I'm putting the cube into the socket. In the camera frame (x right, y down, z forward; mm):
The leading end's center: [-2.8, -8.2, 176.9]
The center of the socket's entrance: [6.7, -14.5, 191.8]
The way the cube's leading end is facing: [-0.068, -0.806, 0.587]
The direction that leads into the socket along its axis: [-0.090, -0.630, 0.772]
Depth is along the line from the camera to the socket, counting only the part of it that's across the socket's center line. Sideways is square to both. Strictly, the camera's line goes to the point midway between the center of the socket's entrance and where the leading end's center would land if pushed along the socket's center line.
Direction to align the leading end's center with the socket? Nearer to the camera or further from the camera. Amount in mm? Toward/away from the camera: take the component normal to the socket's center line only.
Further, 6 mm

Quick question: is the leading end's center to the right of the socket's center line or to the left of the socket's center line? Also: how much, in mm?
Left, 10 mm

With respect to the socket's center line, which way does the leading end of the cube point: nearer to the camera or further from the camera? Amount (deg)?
Nearer, 14.4°

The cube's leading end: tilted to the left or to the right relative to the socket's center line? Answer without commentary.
Right
